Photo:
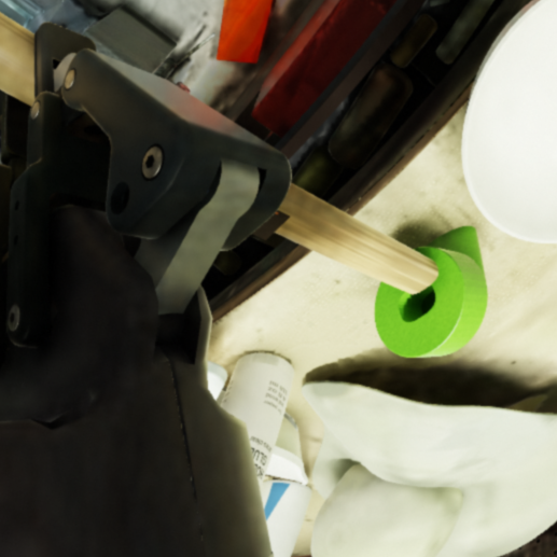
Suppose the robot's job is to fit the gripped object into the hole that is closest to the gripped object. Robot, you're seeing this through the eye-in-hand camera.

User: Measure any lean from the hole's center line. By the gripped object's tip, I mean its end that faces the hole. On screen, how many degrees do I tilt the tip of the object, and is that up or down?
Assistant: 9°, up
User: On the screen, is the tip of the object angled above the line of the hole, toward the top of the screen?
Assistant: No
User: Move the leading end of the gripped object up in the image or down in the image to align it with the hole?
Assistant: Down
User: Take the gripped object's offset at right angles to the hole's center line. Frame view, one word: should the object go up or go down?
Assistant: down
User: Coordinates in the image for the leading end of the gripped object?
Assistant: [421, 277]
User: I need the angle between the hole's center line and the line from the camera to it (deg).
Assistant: 35
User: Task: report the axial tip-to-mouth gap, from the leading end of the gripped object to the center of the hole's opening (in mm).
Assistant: 5.3
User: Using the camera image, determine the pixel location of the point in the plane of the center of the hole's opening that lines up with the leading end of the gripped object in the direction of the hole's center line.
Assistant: [426, 278]
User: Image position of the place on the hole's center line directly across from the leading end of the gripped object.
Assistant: [411, 301]
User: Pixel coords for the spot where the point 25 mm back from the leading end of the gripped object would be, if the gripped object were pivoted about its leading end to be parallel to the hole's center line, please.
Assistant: [396, 273]
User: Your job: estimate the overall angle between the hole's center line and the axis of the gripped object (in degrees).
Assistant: 9
